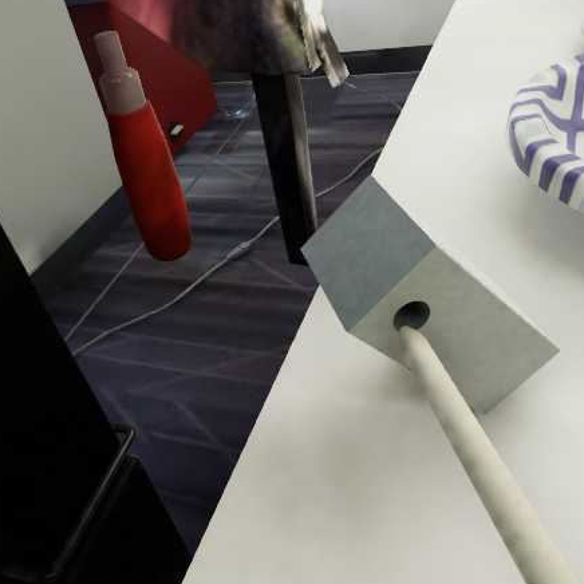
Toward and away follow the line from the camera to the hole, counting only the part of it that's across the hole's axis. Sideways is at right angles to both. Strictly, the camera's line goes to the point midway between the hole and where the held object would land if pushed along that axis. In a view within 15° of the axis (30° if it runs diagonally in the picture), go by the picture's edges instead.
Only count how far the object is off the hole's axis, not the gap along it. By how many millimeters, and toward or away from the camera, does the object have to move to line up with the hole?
1.2 mm toward the camera.
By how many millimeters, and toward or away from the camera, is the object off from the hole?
1.2 mm away from the camera.
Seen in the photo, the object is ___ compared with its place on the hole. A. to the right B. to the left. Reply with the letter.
B
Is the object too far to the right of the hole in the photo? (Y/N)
N
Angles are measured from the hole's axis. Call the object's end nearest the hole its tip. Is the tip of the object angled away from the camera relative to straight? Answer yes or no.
yes
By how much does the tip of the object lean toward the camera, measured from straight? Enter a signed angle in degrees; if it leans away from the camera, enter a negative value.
-7.9°
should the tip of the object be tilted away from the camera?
no
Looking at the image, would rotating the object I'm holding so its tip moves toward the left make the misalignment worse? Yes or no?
No
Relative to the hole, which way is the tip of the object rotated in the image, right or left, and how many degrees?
Right, 2.8 degrees
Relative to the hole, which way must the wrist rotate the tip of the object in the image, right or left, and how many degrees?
Left, 2.8 degrees
